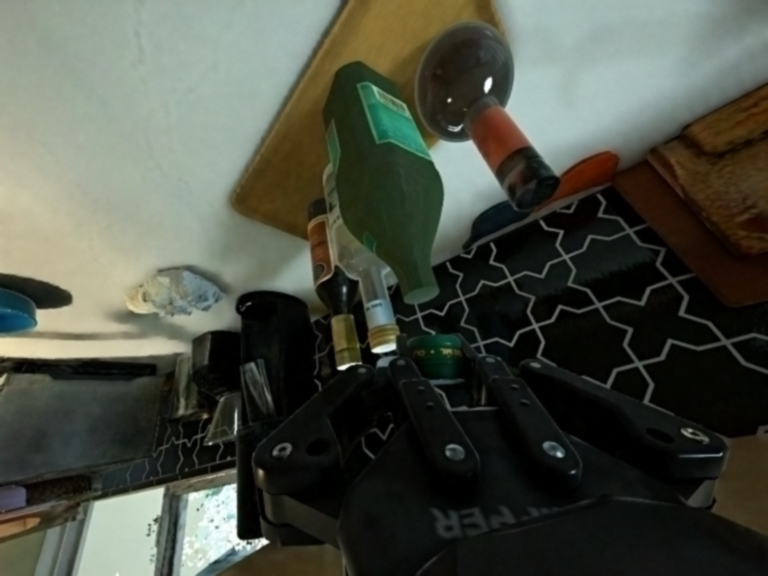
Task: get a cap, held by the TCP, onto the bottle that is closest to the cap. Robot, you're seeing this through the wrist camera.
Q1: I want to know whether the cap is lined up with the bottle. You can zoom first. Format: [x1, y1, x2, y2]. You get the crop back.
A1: [330, 240, 520, 430]
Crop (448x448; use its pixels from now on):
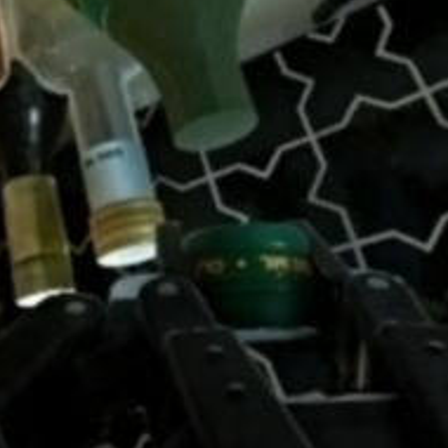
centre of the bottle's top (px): x=215, y=131
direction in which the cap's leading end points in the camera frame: [-0.02, -0.90, 0.43]
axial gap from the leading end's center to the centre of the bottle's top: 33.7 mm
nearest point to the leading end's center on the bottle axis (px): x=252, y=243
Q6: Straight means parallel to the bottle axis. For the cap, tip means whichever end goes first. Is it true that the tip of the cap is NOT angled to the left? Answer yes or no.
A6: yes
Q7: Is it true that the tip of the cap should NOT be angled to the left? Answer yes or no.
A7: no
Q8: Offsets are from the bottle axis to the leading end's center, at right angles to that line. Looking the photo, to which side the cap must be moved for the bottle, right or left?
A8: Right
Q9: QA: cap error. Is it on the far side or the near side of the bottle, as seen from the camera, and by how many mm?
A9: Near side, 9.6 mm
